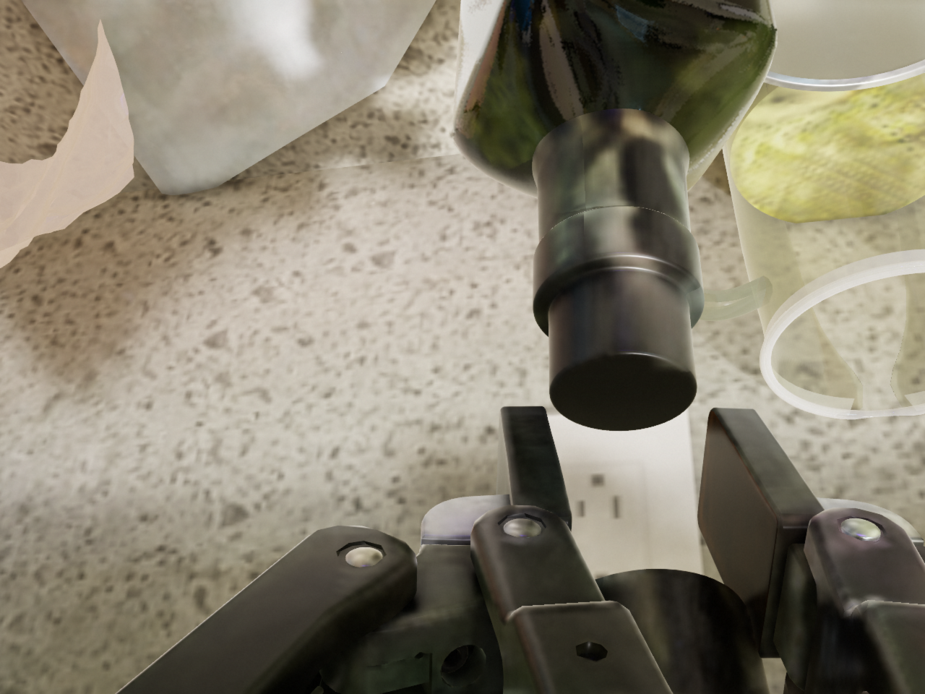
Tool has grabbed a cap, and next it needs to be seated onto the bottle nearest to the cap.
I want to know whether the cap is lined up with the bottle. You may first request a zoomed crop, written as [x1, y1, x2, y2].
[415, 184, 925, 694]
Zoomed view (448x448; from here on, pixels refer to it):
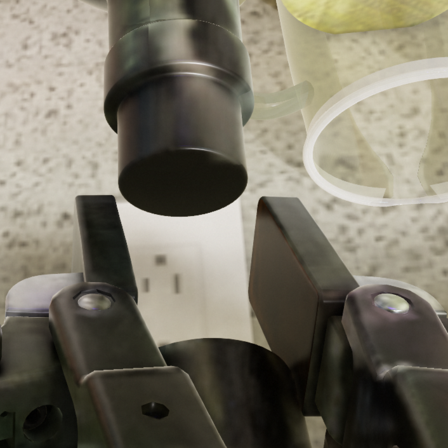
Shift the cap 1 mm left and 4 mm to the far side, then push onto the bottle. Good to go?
Not yet. Tilt the cap's tail end 4 degrees left and 11 degrees to the far side, pivoting on its leading end. Then make that move, and slide it straight on.
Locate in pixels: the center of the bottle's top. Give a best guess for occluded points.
x=182, y=185
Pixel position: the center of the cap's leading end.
x=200, y=387
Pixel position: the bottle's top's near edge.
x=180, y=148
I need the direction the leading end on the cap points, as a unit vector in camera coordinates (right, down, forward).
[-0.01, -0.69, 0.72]
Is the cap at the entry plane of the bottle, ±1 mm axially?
no
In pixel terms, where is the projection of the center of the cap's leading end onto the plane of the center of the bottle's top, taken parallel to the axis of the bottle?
x=187, y=174
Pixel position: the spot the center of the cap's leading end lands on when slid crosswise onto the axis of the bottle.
x=194, y=396
